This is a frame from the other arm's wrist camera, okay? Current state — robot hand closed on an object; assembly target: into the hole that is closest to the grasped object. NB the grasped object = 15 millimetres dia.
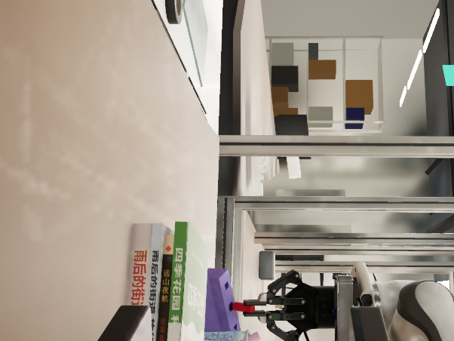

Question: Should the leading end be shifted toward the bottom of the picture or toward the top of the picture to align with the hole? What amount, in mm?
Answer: 1.5 mm down
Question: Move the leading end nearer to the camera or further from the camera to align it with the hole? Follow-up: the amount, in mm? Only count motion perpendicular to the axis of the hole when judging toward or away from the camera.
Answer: Hard to tell from this view: somewhere between 8.0 mm nearer and 7.0 mm further. I'd look again from closer, or from another side.
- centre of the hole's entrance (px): [231, 306]
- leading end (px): [234, 306]
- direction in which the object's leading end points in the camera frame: [-0.84, 0.01, 0.54]
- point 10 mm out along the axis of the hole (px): [236, 307]
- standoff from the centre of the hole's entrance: 5.6 mm
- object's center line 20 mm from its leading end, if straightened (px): [244, 307]
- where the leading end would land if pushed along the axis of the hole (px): [231, 305]
